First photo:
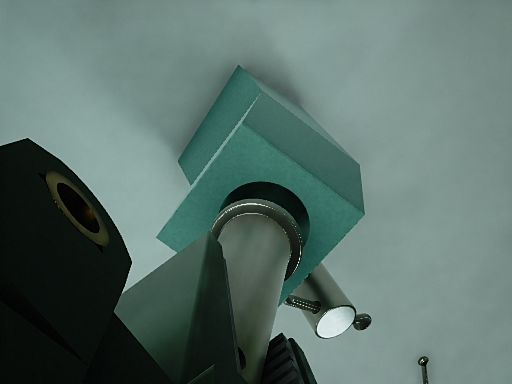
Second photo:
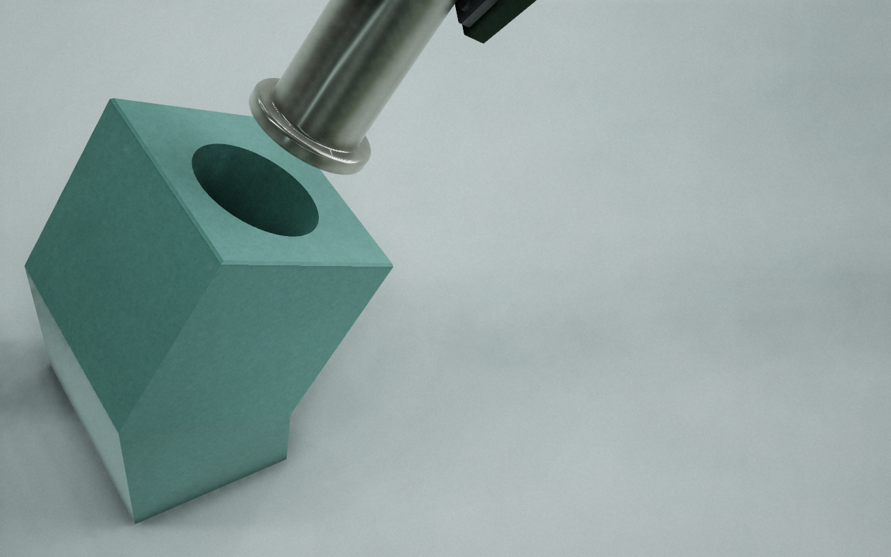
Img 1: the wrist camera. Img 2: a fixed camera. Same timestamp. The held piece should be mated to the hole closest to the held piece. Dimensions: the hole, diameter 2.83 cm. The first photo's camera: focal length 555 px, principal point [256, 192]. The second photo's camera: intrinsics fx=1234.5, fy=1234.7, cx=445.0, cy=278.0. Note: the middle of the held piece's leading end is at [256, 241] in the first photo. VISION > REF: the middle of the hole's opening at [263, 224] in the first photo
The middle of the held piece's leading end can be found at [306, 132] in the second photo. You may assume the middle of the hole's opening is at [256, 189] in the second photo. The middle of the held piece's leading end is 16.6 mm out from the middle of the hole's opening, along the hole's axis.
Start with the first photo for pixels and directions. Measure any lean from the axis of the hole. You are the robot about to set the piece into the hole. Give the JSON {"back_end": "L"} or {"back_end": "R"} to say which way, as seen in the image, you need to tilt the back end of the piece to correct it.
{"back_end": "R"}
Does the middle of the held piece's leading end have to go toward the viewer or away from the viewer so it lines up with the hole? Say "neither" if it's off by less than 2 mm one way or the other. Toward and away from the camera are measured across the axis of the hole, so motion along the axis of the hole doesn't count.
Away
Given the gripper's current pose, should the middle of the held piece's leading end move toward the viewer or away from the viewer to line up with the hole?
Away
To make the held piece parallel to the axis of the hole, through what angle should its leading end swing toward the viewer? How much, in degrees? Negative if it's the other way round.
1
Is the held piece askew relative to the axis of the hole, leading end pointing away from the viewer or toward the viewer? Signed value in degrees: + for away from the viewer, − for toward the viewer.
1
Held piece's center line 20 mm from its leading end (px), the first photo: [243, 277]
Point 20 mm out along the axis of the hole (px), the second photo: [303, 111]
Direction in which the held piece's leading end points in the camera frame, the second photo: [-0.55, 0.72, 0.43]
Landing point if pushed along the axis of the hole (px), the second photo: [267, 196]
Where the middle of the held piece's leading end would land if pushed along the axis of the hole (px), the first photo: [263, 217]
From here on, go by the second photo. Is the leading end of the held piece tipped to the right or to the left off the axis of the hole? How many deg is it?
2 deg left
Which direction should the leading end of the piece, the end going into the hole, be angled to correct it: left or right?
right
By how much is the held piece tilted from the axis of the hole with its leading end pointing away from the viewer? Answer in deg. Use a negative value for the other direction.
-1
